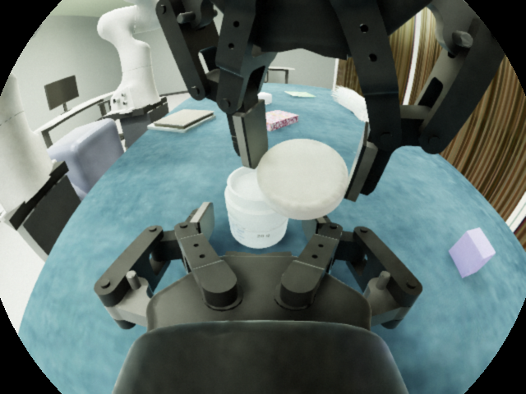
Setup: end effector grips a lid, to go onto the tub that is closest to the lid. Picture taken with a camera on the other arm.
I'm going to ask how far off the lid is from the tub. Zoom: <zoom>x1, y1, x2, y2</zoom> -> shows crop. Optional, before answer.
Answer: <zoom>160, 80, 390, 310</zoom>
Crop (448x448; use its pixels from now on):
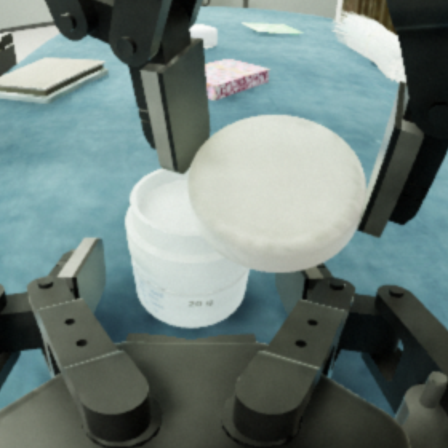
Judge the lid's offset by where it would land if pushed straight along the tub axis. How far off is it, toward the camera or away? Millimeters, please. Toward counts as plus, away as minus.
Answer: +8.9 mm
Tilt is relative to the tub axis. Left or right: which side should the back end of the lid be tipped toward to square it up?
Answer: Right
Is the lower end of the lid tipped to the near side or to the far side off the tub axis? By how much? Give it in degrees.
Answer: 18° to the far side
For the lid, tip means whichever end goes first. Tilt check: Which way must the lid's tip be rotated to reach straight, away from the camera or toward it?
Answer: The tip must be rotated 18° toward the camera.
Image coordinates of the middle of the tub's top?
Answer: [191, 194]
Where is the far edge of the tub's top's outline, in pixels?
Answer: [199, 164]
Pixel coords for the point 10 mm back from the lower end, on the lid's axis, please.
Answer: [277, 175]
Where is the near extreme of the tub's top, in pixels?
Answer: [182, 235]
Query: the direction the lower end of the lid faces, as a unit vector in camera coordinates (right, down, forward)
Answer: [0.13, 0.54, 0.83]
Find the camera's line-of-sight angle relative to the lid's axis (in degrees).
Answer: 38
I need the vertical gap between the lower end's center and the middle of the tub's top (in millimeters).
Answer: 9.2
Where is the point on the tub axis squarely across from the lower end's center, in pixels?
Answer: [192, 173]
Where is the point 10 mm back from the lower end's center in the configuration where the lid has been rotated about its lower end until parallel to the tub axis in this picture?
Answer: [280, 168]
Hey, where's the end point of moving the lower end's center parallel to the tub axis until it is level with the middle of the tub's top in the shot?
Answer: [272, 217]
